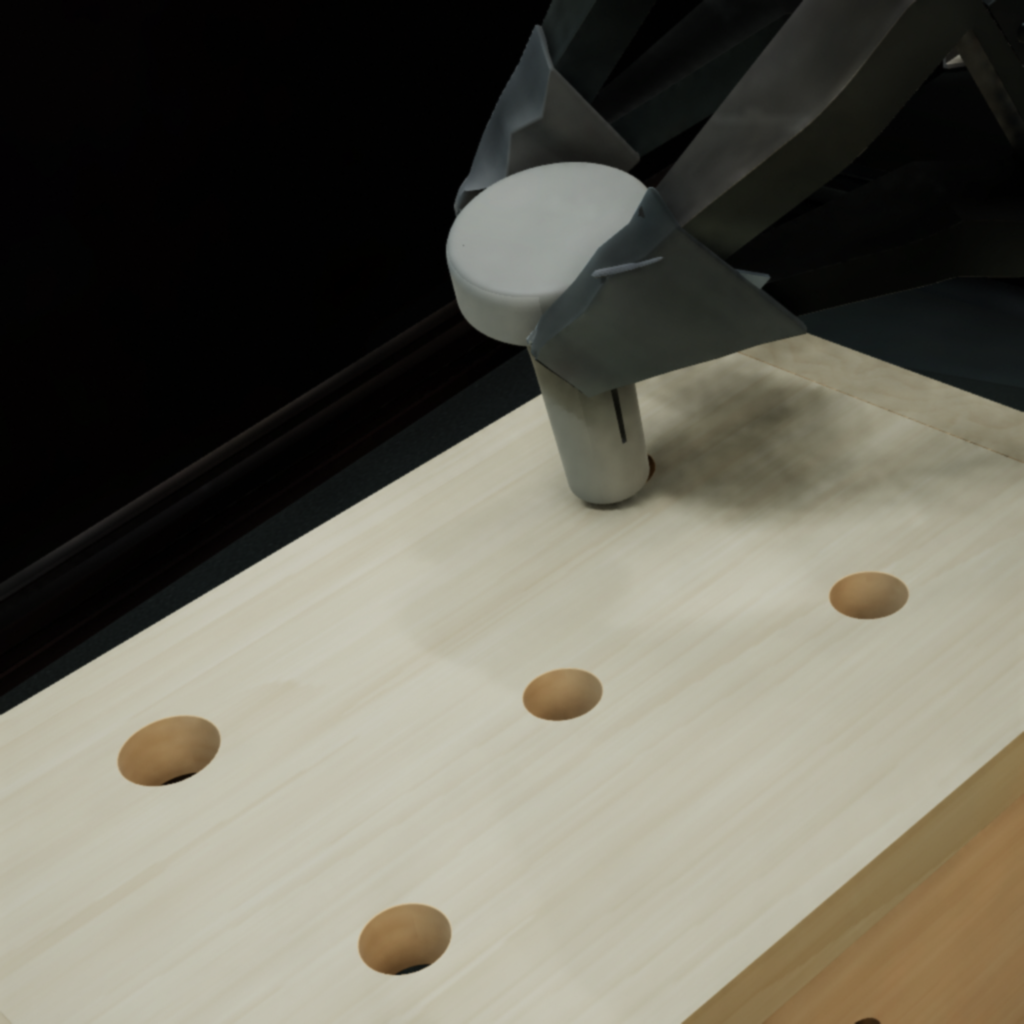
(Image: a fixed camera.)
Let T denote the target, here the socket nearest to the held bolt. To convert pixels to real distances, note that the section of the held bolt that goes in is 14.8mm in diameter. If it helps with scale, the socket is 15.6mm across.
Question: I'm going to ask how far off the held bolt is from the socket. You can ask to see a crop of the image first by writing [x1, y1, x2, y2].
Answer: [380, 180, 820, 620]
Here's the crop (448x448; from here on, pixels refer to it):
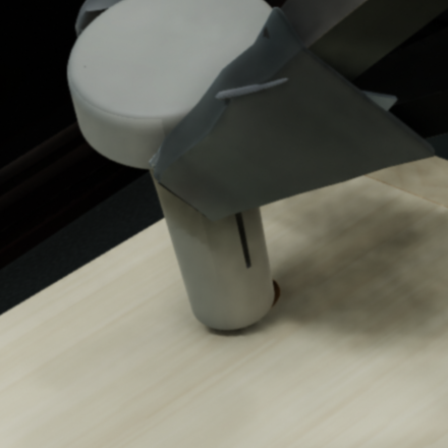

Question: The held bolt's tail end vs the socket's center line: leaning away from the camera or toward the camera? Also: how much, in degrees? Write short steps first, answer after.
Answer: Leading end at (233, 300)
50 mm back along its center line: (179, 71)
If it were straight, that would be at (194, 35)
The difference has a component of 27.3 px toward the camera
At about 2.87 px/mm, that's 27.3 / 2.87 = 9.5 mm
Its tail end leans asin(9.5 / 50) = 11° that way, so its leading end points away from the camera
So: 11 degrees toward

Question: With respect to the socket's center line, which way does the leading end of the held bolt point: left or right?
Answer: right

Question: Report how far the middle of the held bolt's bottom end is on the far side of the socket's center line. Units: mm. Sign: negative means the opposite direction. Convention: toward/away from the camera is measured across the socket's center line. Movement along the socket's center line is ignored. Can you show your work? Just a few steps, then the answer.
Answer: Leading end at (233, 300), socket at (235, 296)
Gap along the axis ≈ 3.1 mm
Pushed straight in, it lands at (235, 315)
Its miss has a component of 19.3 px toward the camera
Scale that way ≈ 3.2 px/mm
Offset = 19.3 / 3.2 = 6.0 mm
So: -6.0

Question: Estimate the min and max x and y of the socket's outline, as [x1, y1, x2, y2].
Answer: [191, 271, 279, 321]

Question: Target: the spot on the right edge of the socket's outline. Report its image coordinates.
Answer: (279, 289)

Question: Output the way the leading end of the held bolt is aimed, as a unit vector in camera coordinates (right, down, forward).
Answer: [0.20, 0.69, 0.70]

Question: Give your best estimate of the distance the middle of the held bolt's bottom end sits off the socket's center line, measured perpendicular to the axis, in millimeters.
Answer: 6.1

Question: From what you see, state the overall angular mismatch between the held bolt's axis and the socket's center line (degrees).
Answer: 12
